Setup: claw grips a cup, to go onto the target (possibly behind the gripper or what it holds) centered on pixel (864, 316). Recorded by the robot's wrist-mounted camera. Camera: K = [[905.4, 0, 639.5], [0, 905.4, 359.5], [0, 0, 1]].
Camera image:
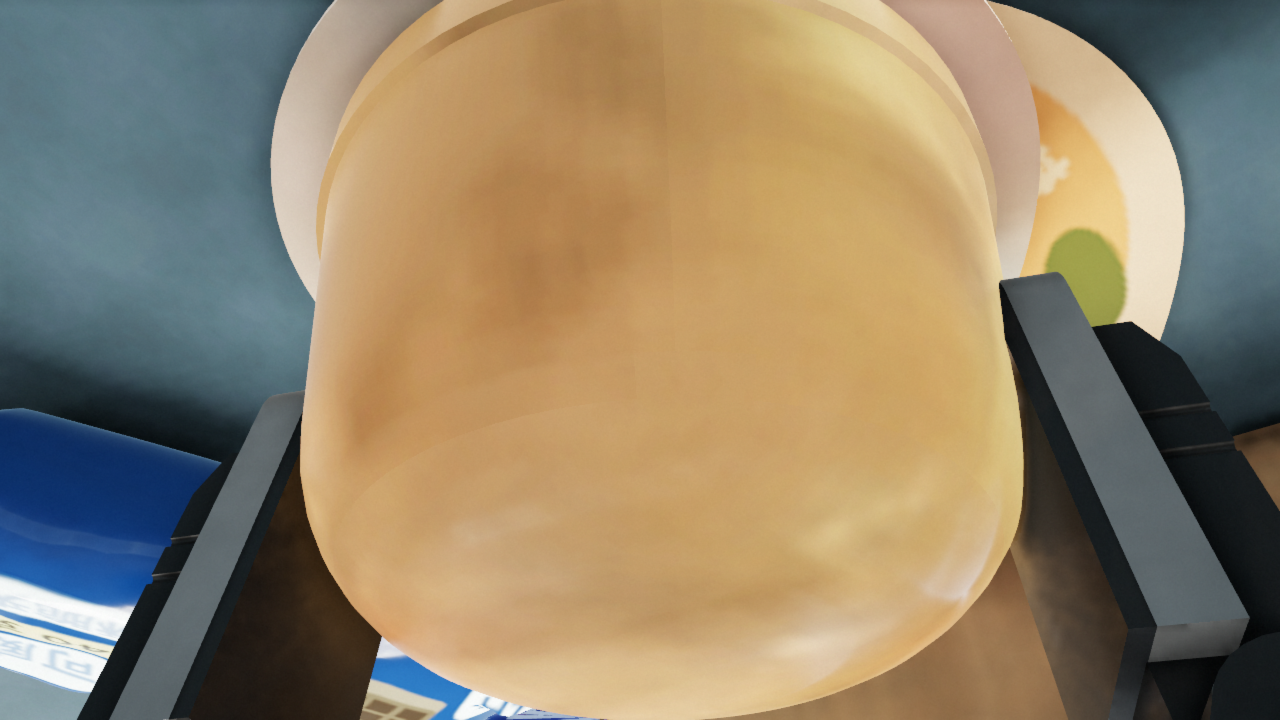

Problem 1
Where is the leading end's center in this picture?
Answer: (673, 251)
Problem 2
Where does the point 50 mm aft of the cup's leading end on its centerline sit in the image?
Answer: (695, 656)
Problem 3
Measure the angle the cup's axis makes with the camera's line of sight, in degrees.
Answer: 44°
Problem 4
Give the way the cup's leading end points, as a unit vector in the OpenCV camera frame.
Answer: [-0.01, -0.78, 0.63]
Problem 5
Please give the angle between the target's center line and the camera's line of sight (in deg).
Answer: 40°
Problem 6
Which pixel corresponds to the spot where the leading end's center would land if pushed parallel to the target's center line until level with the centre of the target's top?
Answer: (672, 212)
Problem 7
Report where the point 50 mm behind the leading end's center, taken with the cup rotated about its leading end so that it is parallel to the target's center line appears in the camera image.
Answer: (687, 604)
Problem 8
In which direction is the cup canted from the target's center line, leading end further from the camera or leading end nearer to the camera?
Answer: nearer
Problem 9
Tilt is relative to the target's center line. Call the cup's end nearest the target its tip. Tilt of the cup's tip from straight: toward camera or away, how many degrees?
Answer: Toward, 10°
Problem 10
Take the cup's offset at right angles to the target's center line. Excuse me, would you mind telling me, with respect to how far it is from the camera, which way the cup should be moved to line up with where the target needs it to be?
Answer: Farther from the camera
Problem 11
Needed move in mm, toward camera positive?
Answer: -23.0 mm
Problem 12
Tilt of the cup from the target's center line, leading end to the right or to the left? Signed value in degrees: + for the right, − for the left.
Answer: 1
